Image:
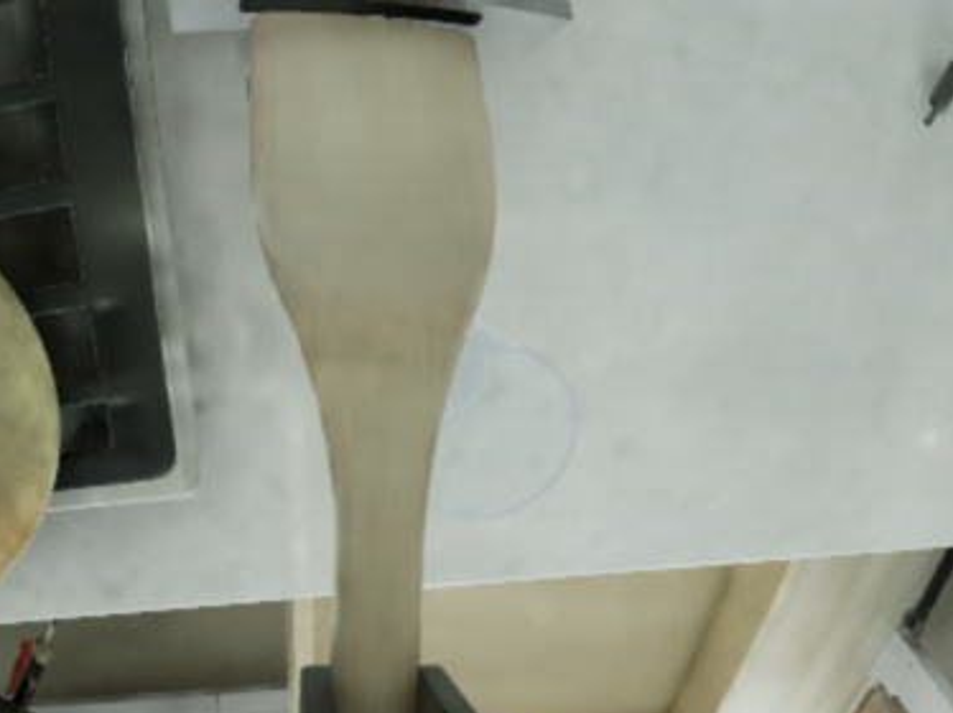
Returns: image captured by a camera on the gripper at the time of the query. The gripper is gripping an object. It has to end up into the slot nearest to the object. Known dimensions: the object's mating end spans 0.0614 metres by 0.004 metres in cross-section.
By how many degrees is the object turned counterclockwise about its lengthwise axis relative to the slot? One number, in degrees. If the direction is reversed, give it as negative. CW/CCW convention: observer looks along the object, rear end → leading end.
1
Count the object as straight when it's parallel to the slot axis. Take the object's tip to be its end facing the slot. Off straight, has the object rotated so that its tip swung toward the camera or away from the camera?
Away from the camera
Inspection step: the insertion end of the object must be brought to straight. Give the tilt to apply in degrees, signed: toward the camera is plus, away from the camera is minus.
7°
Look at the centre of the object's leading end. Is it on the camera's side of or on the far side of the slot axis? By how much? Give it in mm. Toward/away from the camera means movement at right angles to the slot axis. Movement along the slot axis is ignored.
0 mm
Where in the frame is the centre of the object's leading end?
[364, 17]
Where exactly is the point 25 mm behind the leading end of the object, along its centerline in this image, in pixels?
[370, 89]
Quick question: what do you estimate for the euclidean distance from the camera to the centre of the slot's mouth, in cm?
20.9 cm
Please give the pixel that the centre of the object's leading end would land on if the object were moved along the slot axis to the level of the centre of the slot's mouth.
[363, 8]
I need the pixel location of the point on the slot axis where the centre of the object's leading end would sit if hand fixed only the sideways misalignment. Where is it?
[364, 17]
